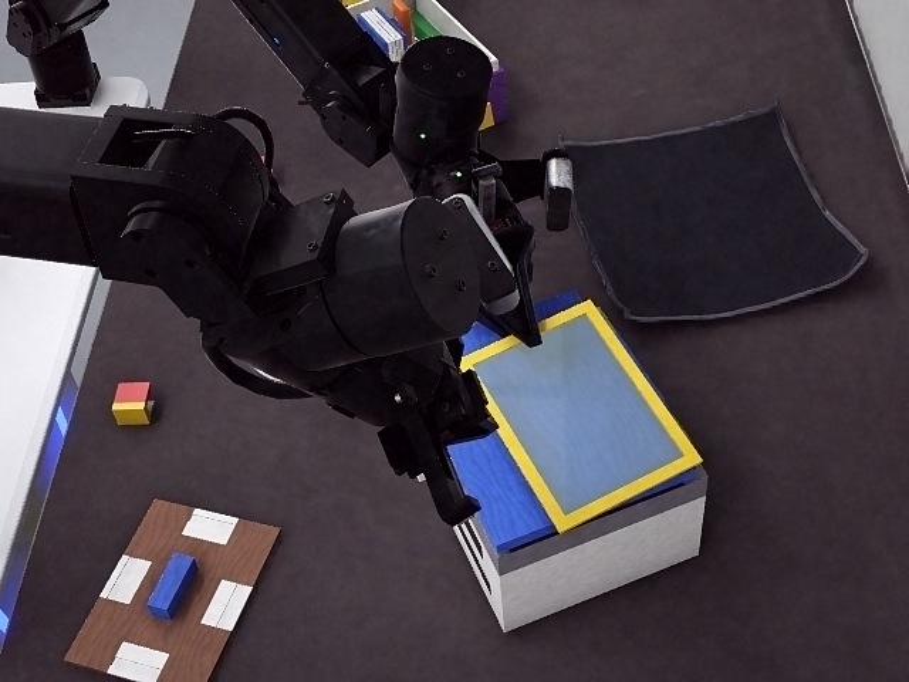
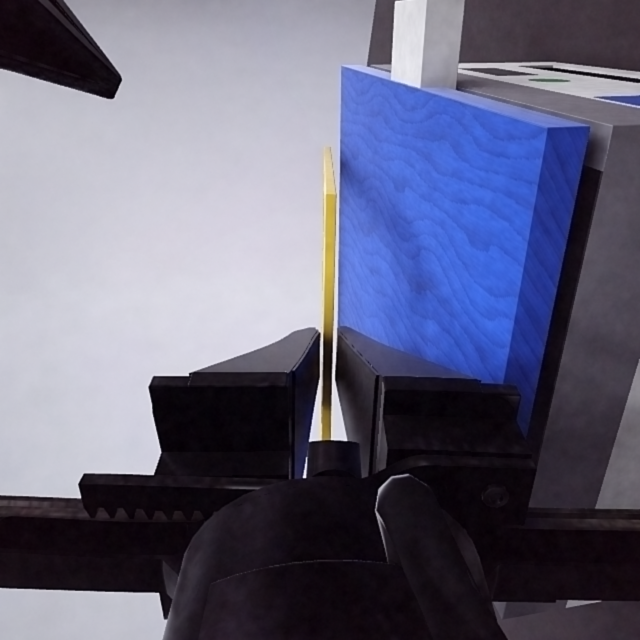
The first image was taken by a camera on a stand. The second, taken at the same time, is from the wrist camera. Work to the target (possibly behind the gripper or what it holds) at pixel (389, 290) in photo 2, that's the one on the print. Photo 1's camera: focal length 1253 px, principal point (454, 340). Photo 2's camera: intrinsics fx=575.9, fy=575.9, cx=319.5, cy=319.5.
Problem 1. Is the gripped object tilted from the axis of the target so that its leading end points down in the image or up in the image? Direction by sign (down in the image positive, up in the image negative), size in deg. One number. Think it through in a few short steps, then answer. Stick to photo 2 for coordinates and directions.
Leading end at (330, 288)
10 mm back along its center line: (306, 288)
If it were straight, that would be at (307, 290)
The difference has a component of 2.2 px up in the image
At about 2.33 px/mm, that's 2.2 / 2.33 = 0.9 mm
Its tail end leans asin(0.9 / 10) = 5° that way, so its leading end points down in the image
Answer: 5
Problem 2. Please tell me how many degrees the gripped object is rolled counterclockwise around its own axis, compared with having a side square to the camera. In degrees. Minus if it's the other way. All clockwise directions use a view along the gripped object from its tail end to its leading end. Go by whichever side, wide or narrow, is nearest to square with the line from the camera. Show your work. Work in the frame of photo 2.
Across its leading end, its midline runs from (327, 395) to (332, 163)
Square to the camera, that would run from (328, 408) to (331, 165)
So it's rolled about 19° clockwise
Answer: -19
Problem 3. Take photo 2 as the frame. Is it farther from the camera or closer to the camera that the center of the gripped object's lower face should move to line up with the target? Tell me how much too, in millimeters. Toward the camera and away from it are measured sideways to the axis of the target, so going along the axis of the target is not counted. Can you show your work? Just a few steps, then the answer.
Photo 2: leading end at (330, 288), target at (389, 290)
Photo 1: leading end at (575, 411), target at (545, 404)
Let g be the gap along the axis, d the offset away from photo 2's camera, and s the offset downward in photo 2
s ≈ -2.6 mm
In photo 2 it looks 25.1 mm out along the axis: 0.96 g + 0.29 d = 25.1
In photo 1 it looks 19.8 mm across the axis (right is positive): 0.75 d + 0.67 s = 19.8
Solving: g = 17.5 mm, d = 28.7 mm
Answer: Closer, 28.7 mm
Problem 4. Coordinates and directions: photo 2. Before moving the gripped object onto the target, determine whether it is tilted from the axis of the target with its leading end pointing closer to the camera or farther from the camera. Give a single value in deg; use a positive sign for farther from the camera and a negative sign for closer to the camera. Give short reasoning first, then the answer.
If it were straight, the gripped object would be seen about 79° from end-on
It's seen about 89° from end-on
Its tail end leans 89 - 79 = 10° farther from the camera, so its leading end points closer to the camera
Answer: -10
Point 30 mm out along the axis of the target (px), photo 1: (544, 375)
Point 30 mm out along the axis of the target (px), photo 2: (312, 296)
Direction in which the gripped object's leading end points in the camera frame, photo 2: [1.00, 0.01, 0.00]
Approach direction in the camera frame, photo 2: [0.98, -0.09, 0.17]
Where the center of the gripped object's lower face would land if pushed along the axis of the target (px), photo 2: (369, 285)
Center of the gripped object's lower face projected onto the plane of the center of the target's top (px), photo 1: (575, 428)
